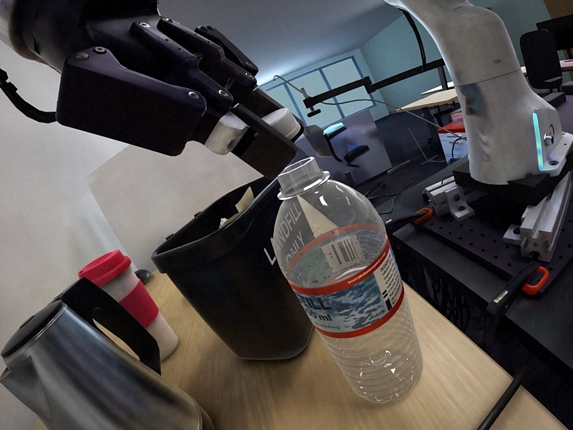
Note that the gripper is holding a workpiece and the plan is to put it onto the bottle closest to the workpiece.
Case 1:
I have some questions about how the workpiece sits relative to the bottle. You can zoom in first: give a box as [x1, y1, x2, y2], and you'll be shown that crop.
[220, 90, 320, 190]
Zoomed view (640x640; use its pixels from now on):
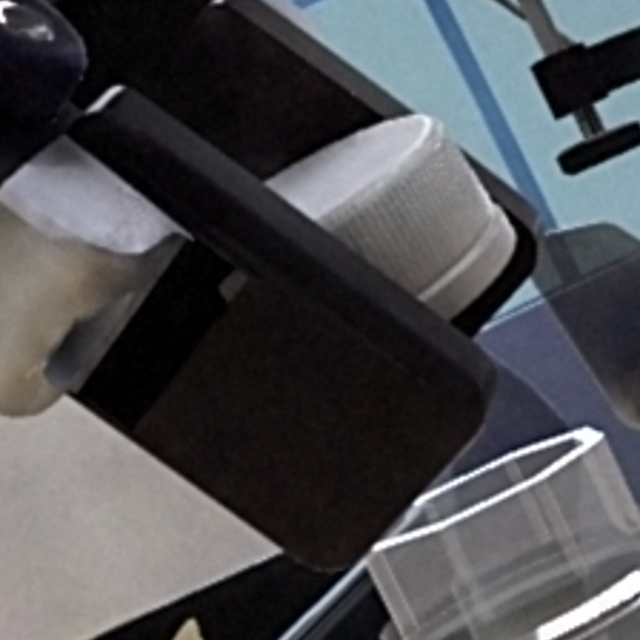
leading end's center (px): [366, 317]
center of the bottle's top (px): [476, 488]
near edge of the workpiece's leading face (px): [391, 361]
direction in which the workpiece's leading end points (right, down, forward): [0.49, 0.72, 0.50]
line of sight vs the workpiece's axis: 74 deg
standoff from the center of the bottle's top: 16.6 mm
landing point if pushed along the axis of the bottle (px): [452, 492]

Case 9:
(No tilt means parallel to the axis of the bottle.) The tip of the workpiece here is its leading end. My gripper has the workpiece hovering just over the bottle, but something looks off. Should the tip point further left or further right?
Further left.

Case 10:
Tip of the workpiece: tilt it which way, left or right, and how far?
5° to the left

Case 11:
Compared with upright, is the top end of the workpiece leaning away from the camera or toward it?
toward

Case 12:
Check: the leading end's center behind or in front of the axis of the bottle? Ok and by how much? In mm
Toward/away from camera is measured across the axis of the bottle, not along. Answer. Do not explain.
behind, 4.8 mm
